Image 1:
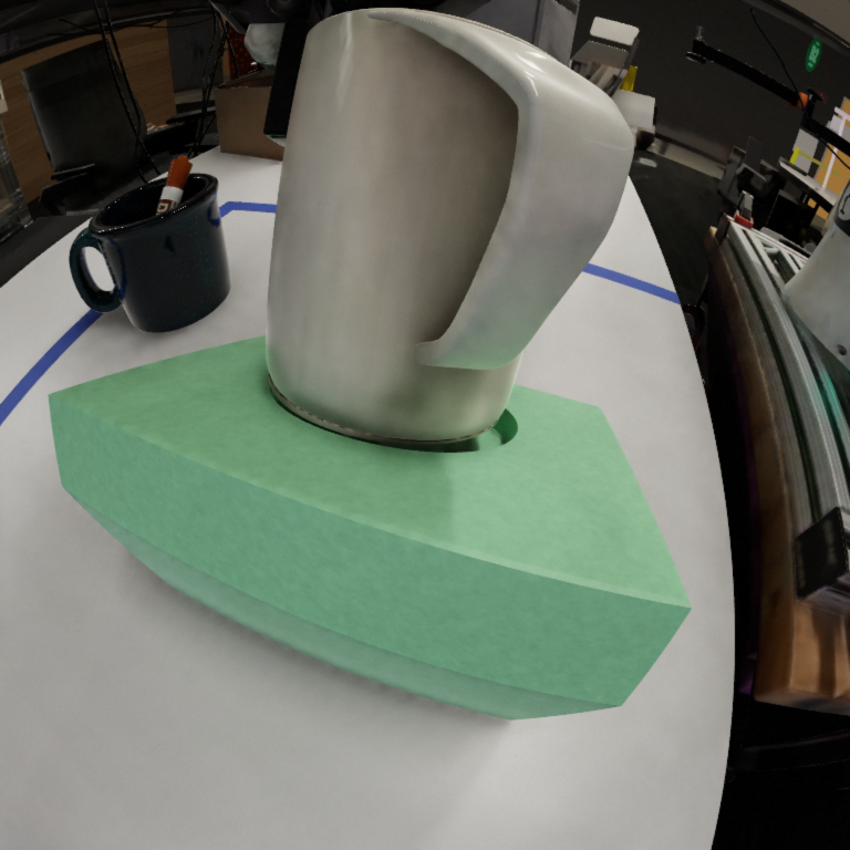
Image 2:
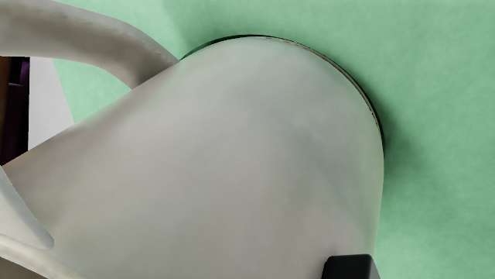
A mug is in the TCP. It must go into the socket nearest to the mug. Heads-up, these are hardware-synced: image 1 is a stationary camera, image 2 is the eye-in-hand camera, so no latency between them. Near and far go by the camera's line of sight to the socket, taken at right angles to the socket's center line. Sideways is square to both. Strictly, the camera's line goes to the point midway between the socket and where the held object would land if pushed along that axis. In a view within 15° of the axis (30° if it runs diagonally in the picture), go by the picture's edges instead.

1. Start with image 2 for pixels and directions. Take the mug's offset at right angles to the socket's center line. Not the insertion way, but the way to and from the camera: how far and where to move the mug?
4 mm farther from the camera

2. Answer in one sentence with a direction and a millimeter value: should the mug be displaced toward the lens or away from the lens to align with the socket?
It should be displaced 4 mm away from the lens.

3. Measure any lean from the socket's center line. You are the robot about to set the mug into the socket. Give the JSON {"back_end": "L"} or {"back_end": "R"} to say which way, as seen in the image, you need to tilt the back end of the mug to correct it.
{"back_end": "R"}

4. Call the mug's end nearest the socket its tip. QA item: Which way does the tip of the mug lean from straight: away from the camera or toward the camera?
The tip leans 5° away from the camera.

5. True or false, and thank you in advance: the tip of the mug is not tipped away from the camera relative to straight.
False
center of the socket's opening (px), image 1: (396, 397)
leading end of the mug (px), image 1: (387, 384)
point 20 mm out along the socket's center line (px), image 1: (406, 338)
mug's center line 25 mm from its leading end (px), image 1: (399, 309)
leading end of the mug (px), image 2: (266, 146)
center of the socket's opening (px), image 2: (262, 147)
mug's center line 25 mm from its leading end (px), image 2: (240, 185)
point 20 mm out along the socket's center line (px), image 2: (245, 181)
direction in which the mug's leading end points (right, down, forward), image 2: [0.34, -0.44, 0.83]
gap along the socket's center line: 5 mm
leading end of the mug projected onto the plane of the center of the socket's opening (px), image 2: (270, 139)
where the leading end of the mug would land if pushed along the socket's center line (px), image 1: (384, 397)
